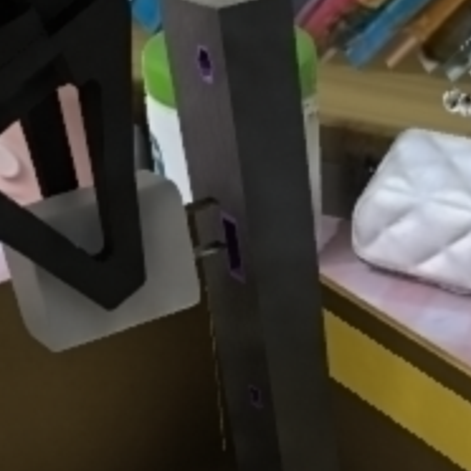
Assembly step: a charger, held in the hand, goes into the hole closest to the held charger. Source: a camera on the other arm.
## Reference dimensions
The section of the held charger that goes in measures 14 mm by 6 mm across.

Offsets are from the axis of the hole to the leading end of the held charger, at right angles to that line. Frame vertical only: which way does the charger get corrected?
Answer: Toward the bottom

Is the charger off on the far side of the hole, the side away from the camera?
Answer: No
